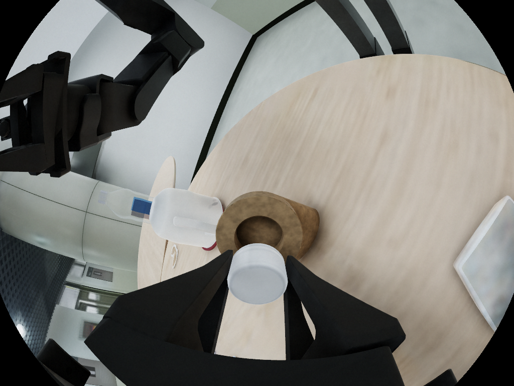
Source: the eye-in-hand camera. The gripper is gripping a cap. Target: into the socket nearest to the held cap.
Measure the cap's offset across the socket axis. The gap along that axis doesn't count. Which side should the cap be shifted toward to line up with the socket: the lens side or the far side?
the lens side

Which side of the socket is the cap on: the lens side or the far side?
the far side

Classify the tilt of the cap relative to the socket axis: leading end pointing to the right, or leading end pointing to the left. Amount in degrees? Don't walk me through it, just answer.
Left, 0.2 degrees

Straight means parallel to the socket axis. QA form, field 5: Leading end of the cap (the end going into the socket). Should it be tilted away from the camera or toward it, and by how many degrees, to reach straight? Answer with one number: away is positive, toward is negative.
4.1°

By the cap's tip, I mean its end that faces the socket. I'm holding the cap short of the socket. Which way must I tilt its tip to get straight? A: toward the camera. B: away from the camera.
B
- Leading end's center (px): [257, 263]
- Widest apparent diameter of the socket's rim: 50 px
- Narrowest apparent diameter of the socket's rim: 45 px
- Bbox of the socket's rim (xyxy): [234, 215, 284, 260]
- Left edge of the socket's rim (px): [234, 238]
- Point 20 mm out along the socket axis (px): [258, 253]
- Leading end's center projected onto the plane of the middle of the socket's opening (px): [258, 249]
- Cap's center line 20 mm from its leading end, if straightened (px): [257, 283]
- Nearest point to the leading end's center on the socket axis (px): [258, 252]
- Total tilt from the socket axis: 4.1 degrees
